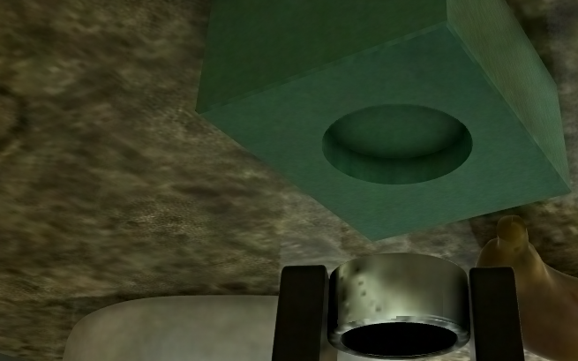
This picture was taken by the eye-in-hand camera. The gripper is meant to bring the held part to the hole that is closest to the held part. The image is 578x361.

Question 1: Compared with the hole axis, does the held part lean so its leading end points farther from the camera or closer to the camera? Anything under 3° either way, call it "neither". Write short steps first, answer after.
Leading end at [398, 279]
10 mm back along its center line: [398, 335]
If it were straight, that would be at [399, 335]
The difference has a component of 0.4 px farther from the camera
At about 1.93 px/mm, that's 0.4 / 1.93 = 0.2 mm
Its rear end leans asin(0.2 / 10) = 1° that way, so its leading end points closer to the camera
So: neither
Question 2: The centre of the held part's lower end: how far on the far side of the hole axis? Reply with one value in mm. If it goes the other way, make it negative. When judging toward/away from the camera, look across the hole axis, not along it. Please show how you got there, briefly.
Leading end at [398, 279], hole at [397, 147]
Gap along the axis ≈ 29.7 mm
Pushed straight in, it lands at [397, 135]
Its miss has a component of 12.4 px closer to the camera
Scale that way ≈ 2.76 px/mm
Offset = 12.4 / 2.76 = 4.5 mm
So: -4.5
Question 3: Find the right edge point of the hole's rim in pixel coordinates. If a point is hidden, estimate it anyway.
[472, 146]
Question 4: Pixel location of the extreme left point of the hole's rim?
[321, 148]
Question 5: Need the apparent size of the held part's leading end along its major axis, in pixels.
138 px
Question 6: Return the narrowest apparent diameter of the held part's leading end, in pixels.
51 px
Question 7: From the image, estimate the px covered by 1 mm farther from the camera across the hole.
2.7
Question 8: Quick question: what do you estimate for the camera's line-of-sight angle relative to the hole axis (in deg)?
58°
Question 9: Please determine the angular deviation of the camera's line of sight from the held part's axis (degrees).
69°
